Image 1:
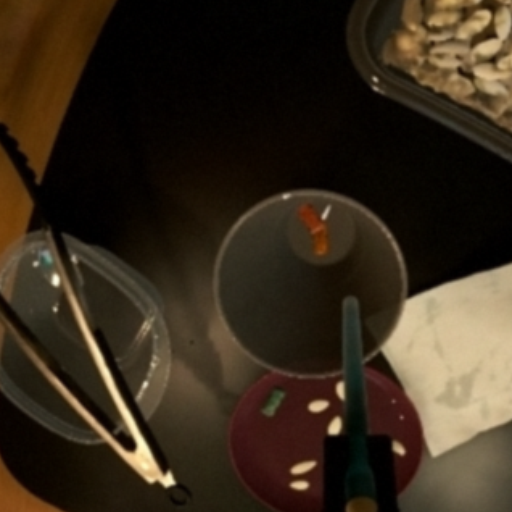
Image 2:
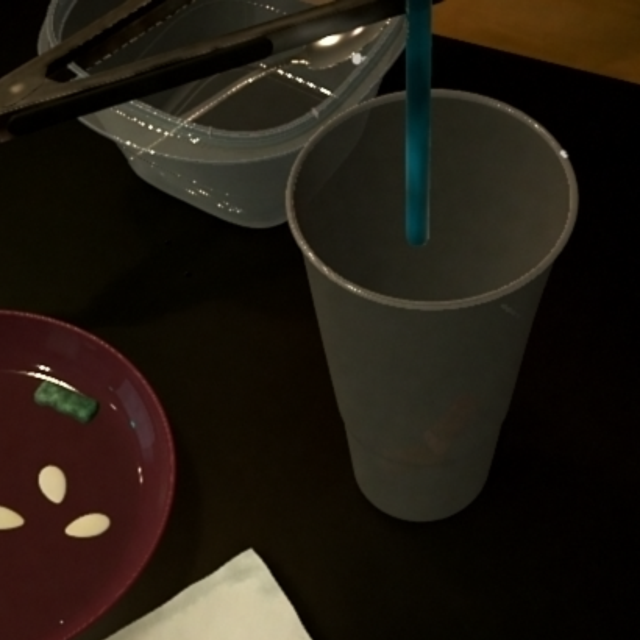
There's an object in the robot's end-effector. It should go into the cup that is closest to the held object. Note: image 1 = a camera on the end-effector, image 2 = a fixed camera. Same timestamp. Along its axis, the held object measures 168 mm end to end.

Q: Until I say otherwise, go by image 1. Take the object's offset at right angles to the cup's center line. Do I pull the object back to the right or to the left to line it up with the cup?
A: left
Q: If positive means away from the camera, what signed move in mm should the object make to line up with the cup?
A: -5.6 mm
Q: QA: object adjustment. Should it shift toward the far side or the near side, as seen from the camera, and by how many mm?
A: Near side, 5.6 mm
